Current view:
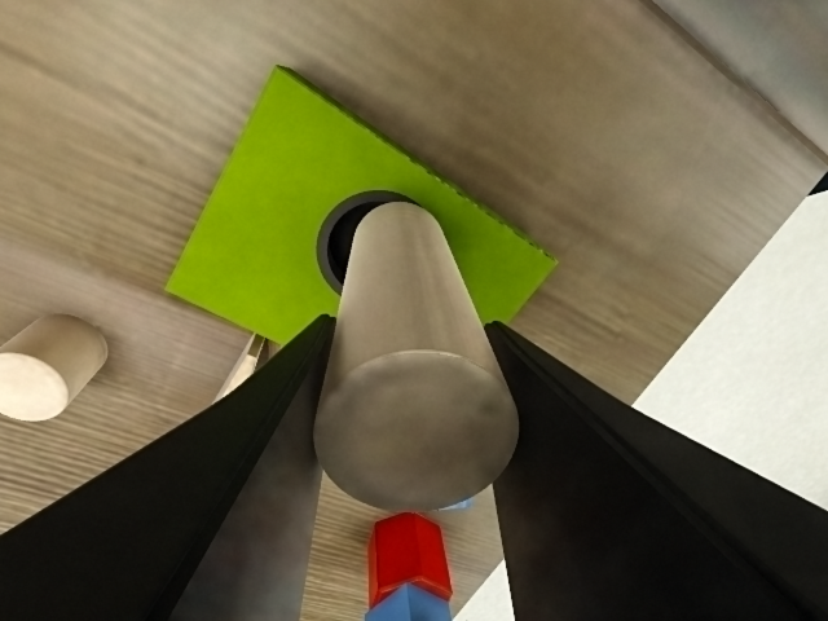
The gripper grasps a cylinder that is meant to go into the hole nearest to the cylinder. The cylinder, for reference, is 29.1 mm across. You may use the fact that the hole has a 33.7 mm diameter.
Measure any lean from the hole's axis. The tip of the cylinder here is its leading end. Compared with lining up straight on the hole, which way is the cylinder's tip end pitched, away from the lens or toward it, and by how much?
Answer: Away from the lens, 2°
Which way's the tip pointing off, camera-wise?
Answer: Away from the camera.
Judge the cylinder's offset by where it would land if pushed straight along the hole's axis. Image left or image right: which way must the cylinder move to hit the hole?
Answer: Image left
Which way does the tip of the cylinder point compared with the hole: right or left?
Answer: Right
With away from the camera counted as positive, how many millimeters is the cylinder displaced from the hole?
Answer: -2.0 mm
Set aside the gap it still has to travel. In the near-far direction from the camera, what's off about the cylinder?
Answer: It's too near the camera.
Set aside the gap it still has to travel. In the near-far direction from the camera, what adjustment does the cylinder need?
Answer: Move it farther from the camera.
